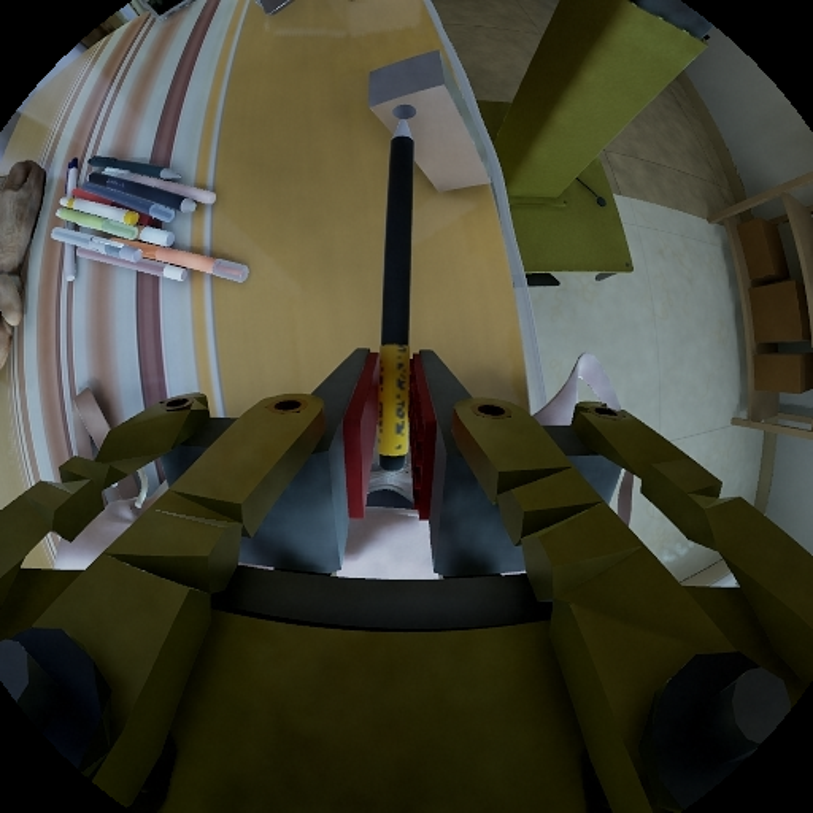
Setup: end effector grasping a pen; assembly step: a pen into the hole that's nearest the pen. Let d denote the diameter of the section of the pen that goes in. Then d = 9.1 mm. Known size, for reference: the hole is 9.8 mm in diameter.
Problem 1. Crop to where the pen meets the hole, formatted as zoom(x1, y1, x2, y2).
zoom(320, 50, 480, 210)
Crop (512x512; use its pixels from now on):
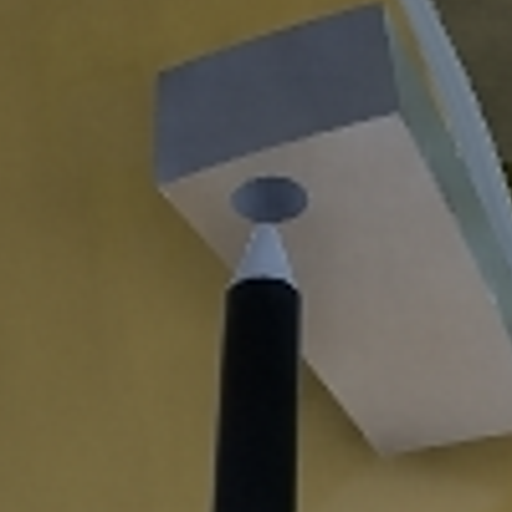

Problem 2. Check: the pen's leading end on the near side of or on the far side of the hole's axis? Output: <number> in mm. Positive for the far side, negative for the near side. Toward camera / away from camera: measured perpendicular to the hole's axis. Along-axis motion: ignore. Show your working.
Leading end at (266, 224), hole at (269, 200)
Gap along the axis ≈ 7.8 mm
Pushed straight in, it lands at (264, 185)
Its miss has a component of 15.6 px to the near side
Scale that way ≈ 4.83 px/mm
Offset = 15.6 / 4.83 = 3.2 mm
Answer: -3.2

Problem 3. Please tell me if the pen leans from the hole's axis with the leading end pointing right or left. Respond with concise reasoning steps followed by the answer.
Leading end at (266, 224)
30 mm back along its center line: (258, 401)
If it were straight, that would be at (276, 401)
The difference has a component of 17.9 px left
At about 8.89 px/mm, that's 17.9 / 8.89 = 2.0 mm
Its tail end leans asin(2.0 / 30) = 4° that way, so its leading end points right
Answer: Right

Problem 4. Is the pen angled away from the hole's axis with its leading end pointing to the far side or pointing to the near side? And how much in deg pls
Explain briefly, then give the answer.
Leading end at (266, 224)
30 mm back along its center line: (258, 401)
If it were straight, that would be at (276, 401)
The difference has a component of 0.6 px to the near side
At about 4.55 px/mm, that's 0.6 / 4.55 = 0.1 mm
Its tail end leans asin(0.1 / 30) = 0° that way
Answer: 0°
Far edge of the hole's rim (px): (271, 223)
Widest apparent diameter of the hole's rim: 77 px
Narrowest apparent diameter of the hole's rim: 47 px
